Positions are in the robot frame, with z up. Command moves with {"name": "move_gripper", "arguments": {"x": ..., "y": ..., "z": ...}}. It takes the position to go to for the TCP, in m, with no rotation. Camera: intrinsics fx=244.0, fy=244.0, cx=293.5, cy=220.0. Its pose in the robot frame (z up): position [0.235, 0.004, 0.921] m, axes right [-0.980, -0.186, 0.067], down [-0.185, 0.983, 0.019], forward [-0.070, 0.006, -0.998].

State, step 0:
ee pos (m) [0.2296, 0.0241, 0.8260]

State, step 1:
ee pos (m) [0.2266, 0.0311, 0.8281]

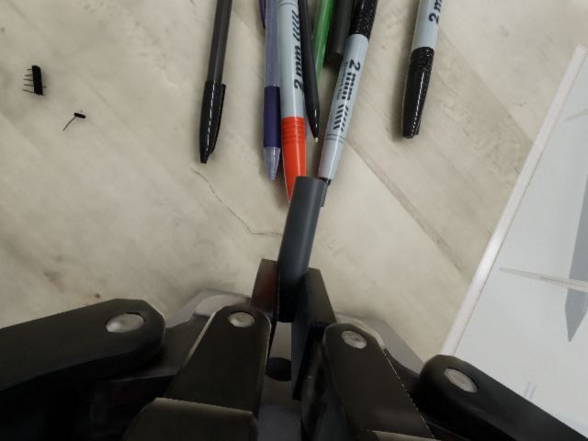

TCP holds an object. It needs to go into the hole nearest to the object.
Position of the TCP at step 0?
[0.2296, 0.0241, 0.8260]

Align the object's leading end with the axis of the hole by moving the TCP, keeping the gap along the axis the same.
{"name": "move_gripper", "arguments": {"x": 0.2242, "y": 0.0311, "z": 0.8335}}
